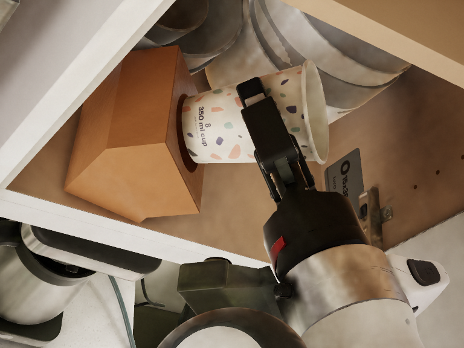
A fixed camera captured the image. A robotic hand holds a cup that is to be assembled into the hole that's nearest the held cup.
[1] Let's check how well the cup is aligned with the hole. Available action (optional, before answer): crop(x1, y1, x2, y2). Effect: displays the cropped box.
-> crop(100, 0, 350, 250)
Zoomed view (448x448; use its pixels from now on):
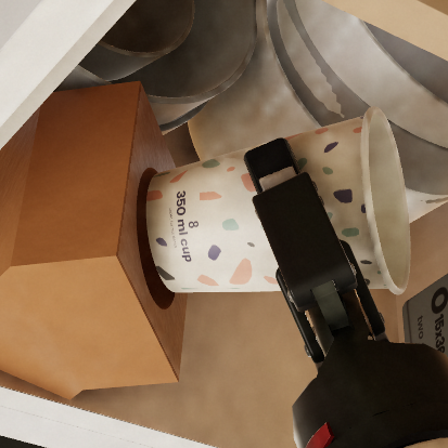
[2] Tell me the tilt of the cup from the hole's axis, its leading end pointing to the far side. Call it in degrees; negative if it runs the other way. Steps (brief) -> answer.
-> If it were straight, the cup would be seen about 75° from end-on
It's seen about 71° from end-on
Its rear end leans 75 - 71 = 4° to the near side, so its leading end points to the far side
=> 4
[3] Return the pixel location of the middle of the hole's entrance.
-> [158, 238]
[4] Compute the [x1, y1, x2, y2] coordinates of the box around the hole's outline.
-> [136, 167, 178, 308]
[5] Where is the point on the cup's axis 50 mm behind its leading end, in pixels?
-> [265, 218]
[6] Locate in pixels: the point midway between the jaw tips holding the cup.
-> [283, 192]
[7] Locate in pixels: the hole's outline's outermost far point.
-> [176, 236]
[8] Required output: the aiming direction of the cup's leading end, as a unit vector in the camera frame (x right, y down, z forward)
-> [-0.95, 0.12, 0.29]
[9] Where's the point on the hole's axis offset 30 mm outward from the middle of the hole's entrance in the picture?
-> [217, 232]
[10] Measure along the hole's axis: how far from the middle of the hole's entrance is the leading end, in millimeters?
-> 4.6 mm
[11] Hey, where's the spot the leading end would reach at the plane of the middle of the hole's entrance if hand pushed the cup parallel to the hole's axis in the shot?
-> [159, 233]
